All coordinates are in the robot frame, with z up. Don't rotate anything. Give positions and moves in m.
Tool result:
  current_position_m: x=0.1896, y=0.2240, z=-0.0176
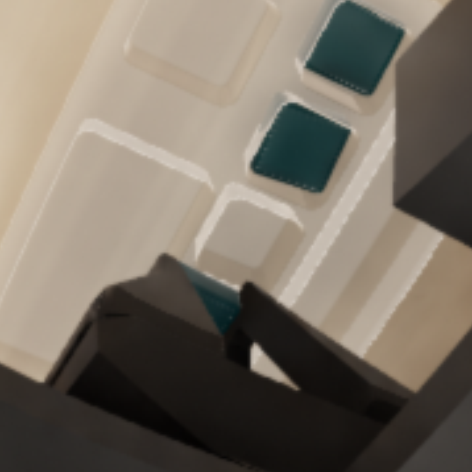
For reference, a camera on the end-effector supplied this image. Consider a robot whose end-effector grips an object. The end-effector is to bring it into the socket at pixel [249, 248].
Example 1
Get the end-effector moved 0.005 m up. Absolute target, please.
x=0.1896, y=0.2240, z=-0.0126
